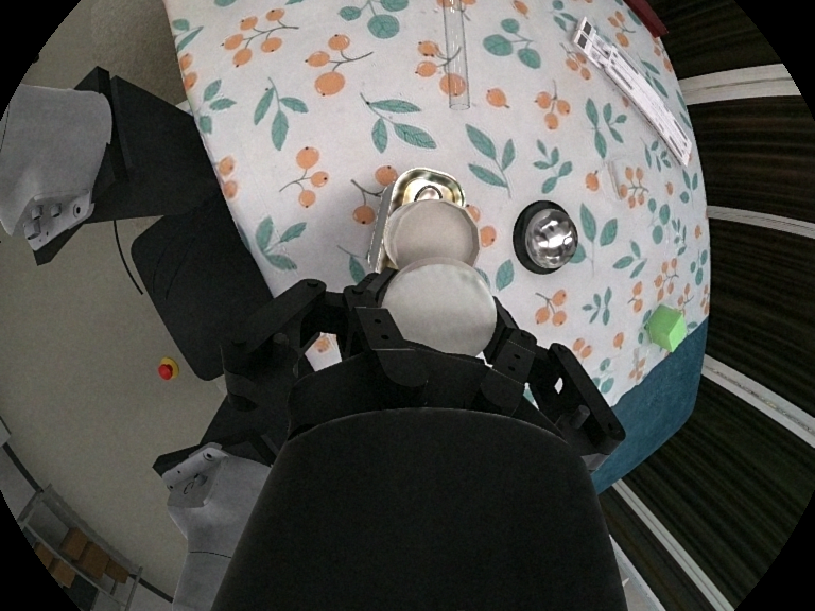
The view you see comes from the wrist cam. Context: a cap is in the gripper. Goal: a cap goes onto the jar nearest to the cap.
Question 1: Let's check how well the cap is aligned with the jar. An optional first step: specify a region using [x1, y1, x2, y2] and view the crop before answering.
[240, 100, 580, 440]
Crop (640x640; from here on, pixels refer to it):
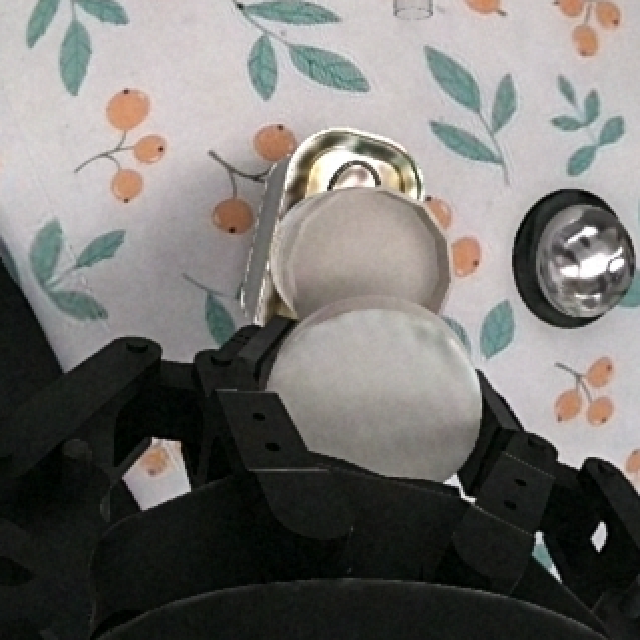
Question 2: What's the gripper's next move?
Swing the cap's rear end 14° to the right and 5° toward the top of the picture, pivoting on its leading end. Move the cap 3.7 mm to the right and 31.2 mm toward the top of the picture. Then slide it straight on.
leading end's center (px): [372, 396]
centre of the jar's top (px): [374, 272]
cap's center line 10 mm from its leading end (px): [373, 412]
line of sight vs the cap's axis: 23°
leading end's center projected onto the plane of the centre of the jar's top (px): [359, 381]
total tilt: 15°
